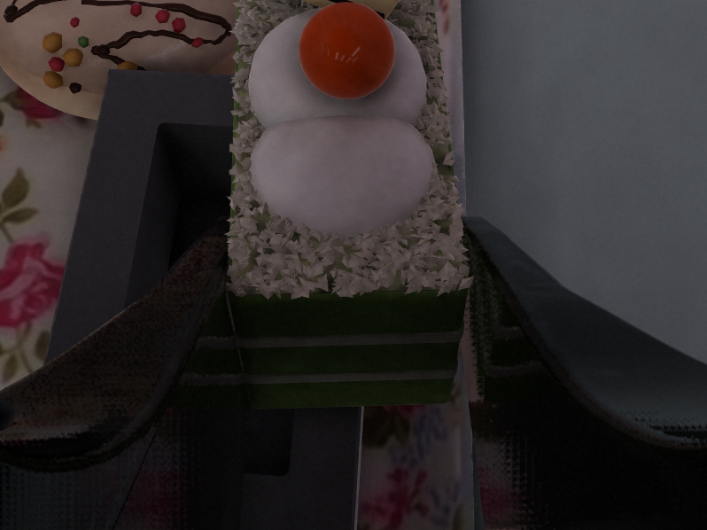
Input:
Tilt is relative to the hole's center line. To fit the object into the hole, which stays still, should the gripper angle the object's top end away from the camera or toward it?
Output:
Angle the top end 5 degrees toward the camera.
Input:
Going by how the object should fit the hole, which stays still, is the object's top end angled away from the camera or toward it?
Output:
The top end is angled 5 degrees away from the camera.
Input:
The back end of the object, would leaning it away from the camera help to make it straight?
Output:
No
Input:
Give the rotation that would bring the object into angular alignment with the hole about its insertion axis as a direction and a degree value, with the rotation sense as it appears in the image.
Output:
clockwise 6 deg
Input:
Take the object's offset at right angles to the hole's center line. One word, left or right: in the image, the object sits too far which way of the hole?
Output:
right
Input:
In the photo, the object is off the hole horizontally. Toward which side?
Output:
The right side
